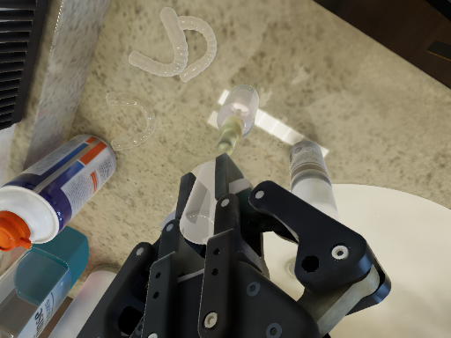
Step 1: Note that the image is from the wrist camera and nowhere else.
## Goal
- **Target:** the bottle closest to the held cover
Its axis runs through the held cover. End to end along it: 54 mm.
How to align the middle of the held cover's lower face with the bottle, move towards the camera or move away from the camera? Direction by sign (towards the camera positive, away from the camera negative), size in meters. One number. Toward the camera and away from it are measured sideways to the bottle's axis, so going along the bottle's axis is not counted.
0.003

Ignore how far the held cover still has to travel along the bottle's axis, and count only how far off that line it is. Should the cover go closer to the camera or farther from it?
Closer

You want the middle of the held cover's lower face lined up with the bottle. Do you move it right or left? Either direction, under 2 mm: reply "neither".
neither

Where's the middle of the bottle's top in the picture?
[224, 149]

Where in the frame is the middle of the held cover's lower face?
[215, 175]

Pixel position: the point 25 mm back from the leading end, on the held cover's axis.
[209, 196]

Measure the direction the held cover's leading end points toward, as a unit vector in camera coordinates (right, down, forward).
[0.10, -0.46, 0.88]

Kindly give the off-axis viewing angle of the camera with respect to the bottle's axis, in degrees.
26

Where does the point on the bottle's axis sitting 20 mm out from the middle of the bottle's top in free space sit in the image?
[220, 162]

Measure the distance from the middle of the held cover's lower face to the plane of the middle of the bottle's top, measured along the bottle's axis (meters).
0.032

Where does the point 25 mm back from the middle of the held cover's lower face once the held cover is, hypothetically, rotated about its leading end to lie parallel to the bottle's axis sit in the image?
[207, 197]

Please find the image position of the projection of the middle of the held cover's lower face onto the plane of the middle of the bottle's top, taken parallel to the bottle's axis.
[223, 153]
